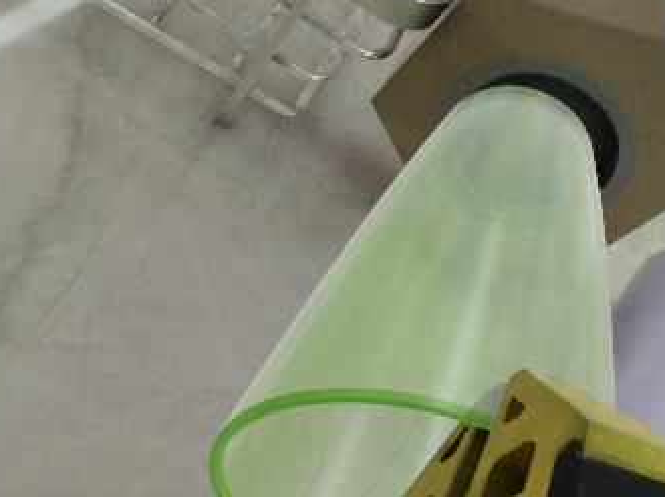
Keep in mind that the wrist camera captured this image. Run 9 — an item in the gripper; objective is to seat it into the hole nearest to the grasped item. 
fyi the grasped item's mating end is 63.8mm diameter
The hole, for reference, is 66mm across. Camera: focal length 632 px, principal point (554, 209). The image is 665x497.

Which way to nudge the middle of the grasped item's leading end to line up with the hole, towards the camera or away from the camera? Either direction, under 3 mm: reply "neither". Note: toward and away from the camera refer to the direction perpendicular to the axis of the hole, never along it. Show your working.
Leading end at (517, 154), hole at (535, 147)
Gap along the axis ≈ 12.4 mm
Pushed straight in, it lands at (522, 135)
Its miss has a component of 8.0 px towards the camera
Scale that way ≈ 2.06 px/mm
Offset = 8.0 / 2.06 = 3.9 mm
Final answer: away
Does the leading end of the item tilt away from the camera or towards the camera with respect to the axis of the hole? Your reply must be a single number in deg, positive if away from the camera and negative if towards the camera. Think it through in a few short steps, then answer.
If it were straight, the item would be seen about 37° from end-on
It's seen about 34° from end-on
Its back end leans 37 - 34 = 3° towards the camera, so its leading end points away from the camera
Final answer: 3
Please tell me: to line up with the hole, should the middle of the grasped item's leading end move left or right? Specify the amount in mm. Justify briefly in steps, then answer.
Leading end at (517, 154), hole at (535, 147)
Gap along the axis ≈ 12.4 mm
Pushed straight in, it lands at (522, 135)
Its miss has a component of 15.2 px left
Scale that way ≈ 2.54 px/mm
Offset = 15.2 / 2.54 = 6.0 mm
Final answer: 6.0 mm right
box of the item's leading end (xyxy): [441, 83, 594, 215]
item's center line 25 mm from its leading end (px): (505, 193)
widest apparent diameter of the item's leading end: 155 px
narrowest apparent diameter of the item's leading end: 128 px
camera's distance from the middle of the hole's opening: 25.2 cm
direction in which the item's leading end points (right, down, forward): [0.11, -0.61, 0.79]
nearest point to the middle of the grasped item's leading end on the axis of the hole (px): (529, 166)
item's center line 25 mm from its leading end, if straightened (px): (503, 196)
